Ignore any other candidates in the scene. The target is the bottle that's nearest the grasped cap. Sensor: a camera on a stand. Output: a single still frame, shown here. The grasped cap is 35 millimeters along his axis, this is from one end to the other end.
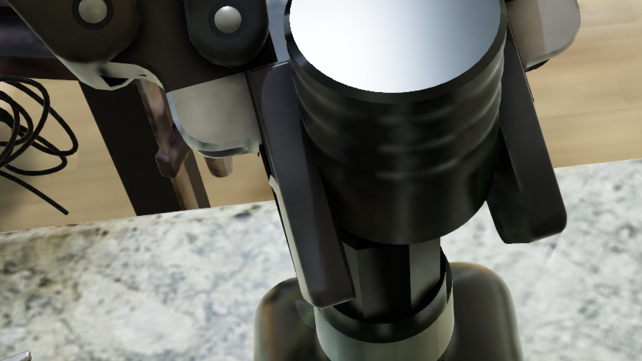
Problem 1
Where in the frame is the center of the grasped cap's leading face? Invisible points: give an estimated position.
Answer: (401, 166)
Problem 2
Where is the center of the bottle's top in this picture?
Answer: (374, 194)
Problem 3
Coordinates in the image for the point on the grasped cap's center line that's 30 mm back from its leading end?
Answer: (395, 39)
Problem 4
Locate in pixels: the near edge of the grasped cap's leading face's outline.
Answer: (407, 244)
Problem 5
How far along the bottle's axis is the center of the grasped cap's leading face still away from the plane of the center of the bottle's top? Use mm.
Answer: 21.1 mm
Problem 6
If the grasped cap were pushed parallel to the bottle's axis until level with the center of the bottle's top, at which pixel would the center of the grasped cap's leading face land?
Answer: (404, 235)
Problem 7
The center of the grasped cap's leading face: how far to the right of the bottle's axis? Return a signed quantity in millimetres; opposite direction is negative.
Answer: 5.1
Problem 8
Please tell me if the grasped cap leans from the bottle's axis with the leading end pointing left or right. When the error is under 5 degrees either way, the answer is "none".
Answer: none
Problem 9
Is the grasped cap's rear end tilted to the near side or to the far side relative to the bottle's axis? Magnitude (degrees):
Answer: near side, 0.4 degrees
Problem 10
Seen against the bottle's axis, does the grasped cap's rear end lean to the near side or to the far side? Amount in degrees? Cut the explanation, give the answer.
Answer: near side, 0.4 degrees
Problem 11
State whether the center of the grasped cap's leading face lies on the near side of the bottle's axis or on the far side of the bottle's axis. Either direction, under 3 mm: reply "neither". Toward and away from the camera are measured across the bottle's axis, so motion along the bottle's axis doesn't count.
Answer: near side
